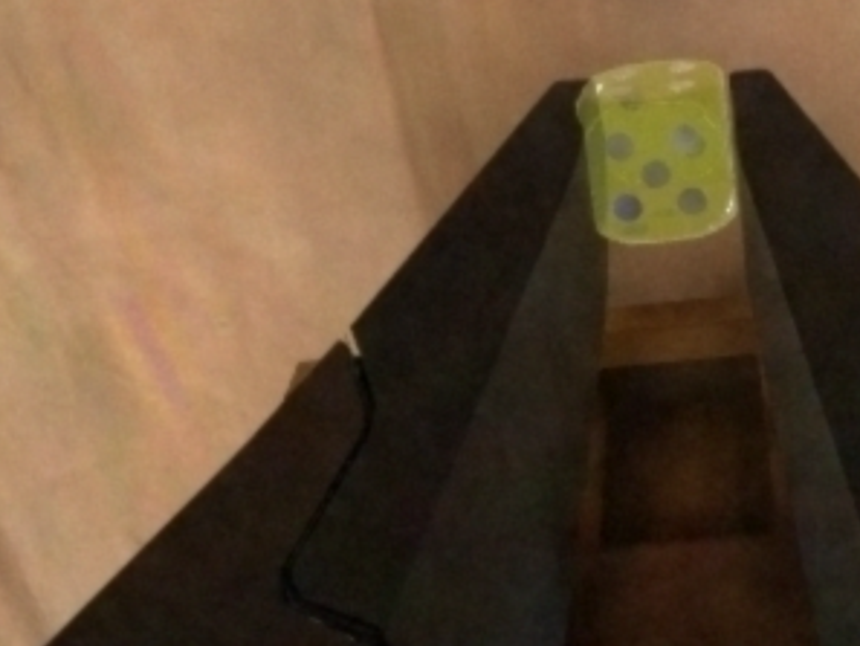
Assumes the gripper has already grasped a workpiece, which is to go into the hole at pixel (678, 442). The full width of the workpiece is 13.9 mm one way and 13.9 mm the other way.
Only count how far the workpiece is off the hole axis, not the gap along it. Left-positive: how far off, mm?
-3 mm
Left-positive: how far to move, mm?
3 mm
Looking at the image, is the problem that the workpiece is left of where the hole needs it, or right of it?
It's right of it.
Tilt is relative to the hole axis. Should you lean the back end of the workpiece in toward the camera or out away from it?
toward
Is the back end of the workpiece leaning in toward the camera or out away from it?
away
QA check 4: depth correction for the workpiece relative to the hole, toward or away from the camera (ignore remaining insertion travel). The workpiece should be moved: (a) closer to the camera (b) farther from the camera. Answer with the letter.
a
